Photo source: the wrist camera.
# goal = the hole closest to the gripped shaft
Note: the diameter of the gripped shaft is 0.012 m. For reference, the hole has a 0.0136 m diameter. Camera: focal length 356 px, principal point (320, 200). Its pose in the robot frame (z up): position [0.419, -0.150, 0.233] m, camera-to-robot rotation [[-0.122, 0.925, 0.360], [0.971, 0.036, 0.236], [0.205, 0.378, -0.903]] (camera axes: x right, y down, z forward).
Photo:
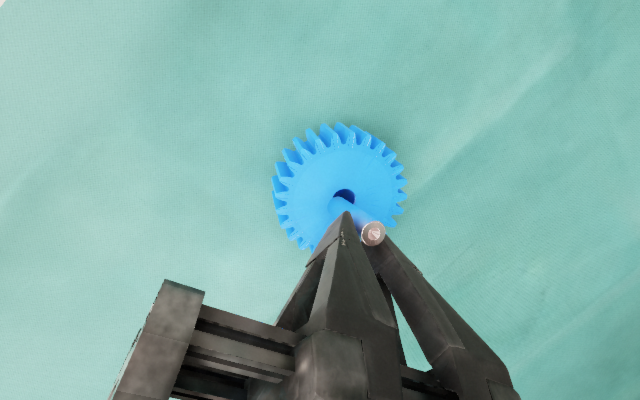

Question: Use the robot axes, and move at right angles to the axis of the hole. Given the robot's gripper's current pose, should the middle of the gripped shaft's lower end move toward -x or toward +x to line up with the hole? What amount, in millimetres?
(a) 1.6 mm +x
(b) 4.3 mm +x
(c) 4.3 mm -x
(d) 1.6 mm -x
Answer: d

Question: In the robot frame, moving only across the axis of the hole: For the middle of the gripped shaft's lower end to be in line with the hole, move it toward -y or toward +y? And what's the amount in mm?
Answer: 5.7 mm +y

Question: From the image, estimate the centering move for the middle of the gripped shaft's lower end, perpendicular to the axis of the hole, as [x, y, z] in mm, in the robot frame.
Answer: [-1.6, 5.7, 0.0]

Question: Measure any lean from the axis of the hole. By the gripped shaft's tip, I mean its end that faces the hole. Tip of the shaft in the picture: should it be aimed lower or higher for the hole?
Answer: higher

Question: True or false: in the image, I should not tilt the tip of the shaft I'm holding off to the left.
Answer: True

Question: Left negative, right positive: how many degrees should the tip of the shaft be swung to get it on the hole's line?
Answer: 5°

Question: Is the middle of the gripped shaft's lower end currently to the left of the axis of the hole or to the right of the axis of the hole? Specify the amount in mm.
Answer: 5.9 mm left

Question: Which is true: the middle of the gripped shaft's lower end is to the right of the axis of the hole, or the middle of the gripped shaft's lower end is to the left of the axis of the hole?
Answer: Left

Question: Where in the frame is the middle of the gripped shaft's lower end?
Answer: (336, 206)

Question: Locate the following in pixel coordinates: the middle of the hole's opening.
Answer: (343, 200)

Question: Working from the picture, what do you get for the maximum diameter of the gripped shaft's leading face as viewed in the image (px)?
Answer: 21

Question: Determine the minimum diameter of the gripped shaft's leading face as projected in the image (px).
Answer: 19

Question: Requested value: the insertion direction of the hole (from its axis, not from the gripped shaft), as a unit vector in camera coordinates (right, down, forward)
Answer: [-0.21, -0.38, 0.90]

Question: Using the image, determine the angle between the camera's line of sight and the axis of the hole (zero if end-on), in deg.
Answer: 28

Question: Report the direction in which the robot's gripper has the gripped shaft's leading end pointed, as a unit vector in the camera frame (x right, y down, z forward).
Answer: [-0.28, -0.23, 0.93]

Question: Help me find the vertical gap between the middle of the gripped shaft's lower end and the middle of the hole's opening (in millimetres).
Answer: 6.2

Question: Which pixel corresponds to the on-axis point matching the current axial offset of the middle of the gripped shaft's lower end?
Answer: (346, 204)

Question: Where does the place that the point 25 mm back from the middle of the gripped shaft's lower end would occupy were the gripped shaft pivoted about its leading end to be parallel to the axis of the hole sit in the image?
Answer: (349, 225)

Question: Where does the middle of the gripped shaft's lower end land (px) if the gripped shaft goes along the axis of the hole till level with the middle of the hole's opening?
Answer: (334, 202)
